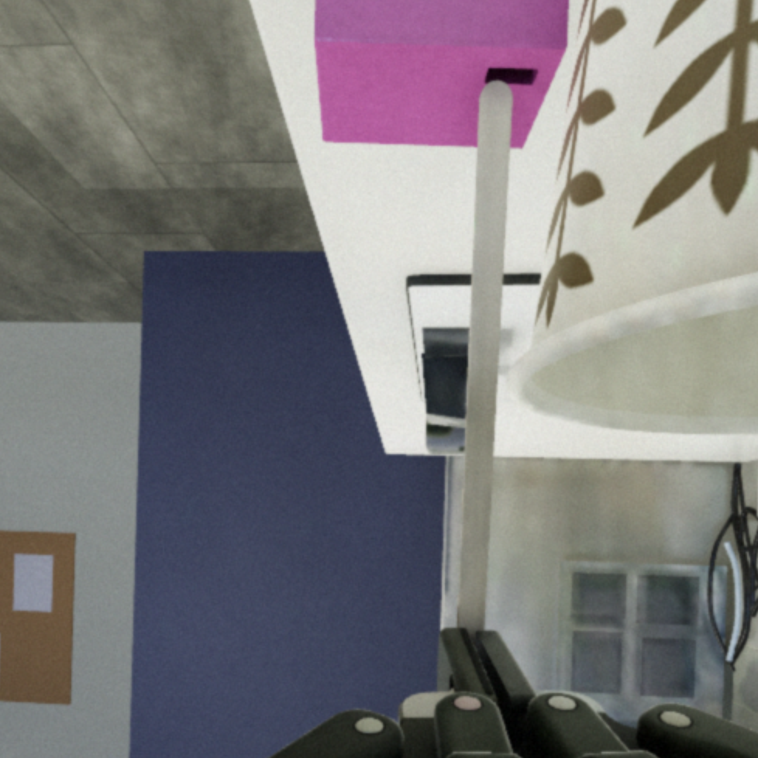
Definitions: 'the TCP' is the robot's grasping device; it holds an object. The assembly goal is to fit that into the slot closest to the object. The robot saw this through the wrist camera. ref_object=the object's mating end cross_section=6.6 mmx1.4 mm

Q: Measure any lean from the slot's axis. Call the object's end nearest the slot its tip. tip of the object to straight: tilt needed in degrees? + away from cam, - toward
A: +14°

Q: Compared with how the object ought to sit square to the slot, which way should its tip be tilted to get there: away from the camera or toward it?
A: Away from the camera

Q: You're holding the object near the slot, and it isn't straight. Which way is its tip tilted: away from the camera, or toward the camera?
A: toward

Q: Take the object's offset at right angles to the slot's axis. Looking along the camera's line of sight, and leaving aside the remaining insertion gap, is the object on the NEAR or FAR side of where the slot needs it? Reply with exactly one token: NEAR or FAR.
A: NEAR

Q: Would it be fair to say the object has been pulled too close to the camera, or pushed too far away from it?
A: pulled

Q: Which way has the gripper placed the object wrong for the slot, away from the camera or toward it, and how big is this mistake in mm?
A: Toward the camera, 1 mm.

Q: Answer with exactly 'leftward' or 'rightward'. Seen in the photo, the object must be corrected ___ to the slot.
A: rightward

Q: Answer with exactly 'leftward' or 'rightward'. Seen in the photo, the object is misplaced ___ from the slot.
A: leftward

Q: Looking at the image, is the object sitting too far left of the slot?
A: Yes
